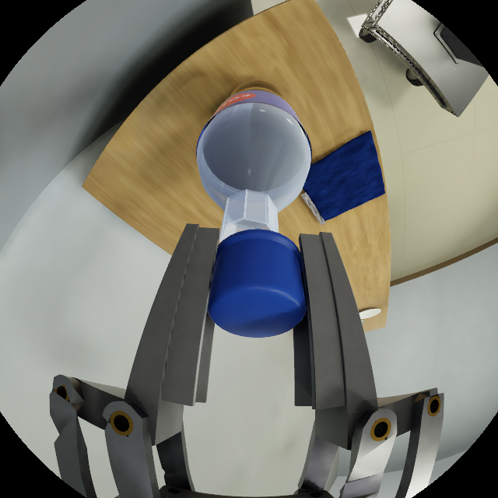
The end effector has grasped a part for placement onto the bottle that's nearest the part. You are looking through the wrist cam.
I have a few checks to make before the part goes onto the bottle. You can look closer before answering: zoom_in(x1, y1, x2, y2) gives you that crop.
zoom_in(170, 150, 410, 390)
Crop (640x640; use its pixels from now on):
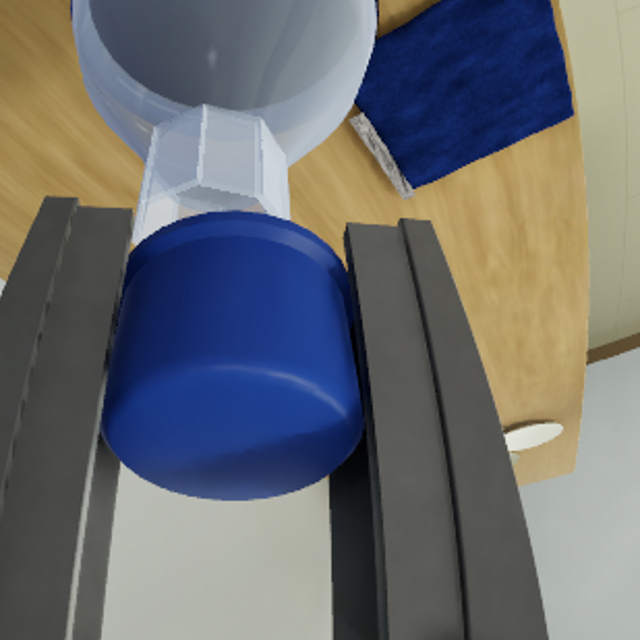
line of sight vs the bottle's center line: 50°
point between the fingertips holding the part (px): (235, 271)
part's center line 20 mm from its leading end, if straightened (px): (228, 445)
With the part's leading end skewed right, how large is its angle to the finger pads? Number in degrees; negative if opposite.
0
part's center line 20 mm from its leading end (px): (231, 430)
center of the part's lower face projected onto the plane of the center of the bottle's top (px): (236, 210)
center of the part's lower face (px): (233, 309)
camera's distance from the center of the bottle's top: 9.4 cm
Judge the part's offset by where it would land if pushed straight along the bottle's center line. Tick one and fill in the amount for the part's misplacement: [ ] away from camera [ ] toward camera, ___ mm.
Toward camera, 7 mm
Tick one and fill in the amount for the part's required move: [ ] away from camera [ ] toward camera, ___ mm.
Away from camera, 7 mm
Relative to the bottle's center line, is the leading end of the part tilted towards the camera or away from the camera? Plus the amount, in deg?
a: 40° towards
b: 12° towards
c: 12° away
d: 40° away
c
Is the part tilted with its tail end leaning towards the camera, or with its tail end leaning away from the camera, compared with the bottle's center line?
towards
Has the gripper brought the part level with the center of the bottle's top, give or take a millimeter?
no
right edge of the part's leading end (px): (350, 313)
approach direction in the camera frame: [0.05, -0.80, 0.60]
